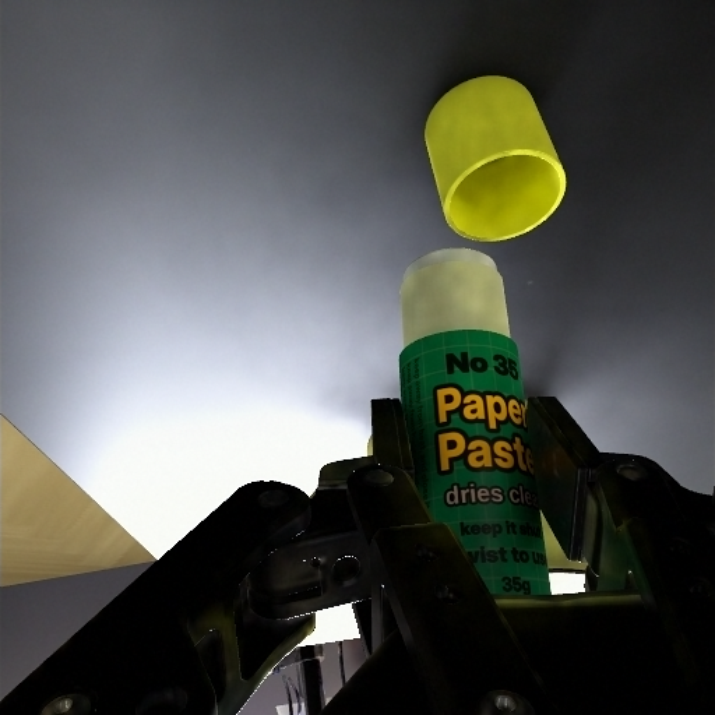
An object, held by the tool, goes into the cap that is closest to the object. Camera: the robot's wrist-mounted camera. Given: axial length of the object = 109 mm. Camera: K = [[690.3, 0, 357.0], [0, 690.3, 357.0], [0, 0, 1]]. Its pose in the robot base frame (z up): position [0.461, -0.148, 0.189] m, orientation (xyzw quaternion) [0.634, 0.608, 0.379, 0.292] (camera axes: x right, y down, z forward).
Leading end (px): (449, 272)
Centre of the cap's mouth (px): (504, 199)
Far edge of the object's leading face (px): (458, 294)
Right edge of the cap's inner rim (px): (560, 180)
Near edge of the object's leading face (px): (439, 248)
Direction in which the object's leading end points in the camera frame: [-0.03, -0.91, 0.42]
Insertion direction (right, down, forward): [-0.12, -0.83, 0.54]
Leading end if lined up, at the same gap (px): (509, 213)
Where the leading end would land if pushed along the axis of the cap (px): (445, 258)
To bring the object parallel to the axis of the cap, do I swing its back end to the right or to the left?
Right
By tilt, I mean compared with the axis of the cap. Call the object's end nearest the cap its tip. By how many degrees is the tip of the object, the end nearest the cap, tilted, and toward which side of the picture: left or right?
7.9° to the right
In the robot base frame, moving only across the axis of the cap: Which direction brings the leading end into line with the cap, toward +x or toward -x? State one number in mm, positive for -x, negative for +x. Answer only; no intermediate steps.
20.7
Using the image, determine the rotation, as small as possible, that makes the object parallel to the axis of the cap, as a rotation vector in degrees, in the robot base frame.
[-5, -9, 0]
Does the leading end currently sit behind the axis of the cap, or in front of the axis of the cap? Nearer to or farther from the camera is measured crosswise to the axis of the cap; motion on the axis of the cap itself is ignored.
Behind
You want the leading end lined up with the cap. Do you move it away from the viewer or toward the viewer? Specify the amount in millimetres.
Toward, 15.1 mm
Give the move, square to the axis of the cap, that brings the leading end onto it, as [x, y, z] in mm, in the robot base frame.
[-20.7, 12.1, 0.0]
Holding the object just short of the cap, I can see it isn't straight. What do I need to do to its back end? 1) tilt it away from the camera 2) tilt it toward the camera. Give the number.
2
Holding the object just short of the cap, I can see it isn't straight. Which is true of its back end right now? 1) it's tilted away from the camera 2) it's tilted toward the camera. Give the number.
1
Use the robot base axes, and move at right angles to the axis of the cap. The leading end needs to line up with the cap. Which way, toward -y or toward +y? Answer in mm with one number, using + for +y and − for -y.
12.1
